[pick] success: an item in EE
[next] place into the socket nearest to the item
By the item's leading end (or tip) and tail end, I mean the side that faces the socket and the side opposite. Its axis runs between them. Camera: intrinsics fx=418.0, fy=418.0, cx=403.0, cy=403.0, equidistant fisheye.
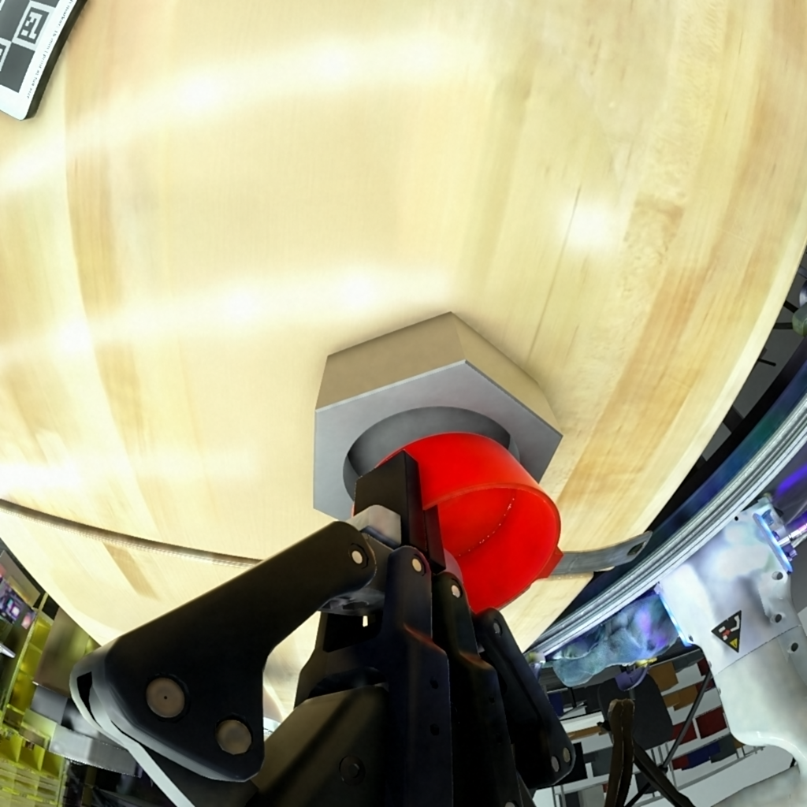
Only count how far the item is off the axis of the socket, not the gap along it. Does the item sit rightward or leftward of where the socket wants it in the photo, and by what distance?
Rightward, 1.1 mm
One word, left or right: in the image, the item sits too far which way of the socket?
right
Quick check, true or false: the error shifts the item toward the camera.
False
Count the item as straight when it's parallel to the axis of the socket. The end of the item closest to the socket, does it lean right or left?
It leans left.
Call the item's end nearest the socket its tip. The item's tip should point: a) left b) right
b
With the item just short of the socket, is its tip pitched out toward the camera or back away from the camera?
Back away from the camera
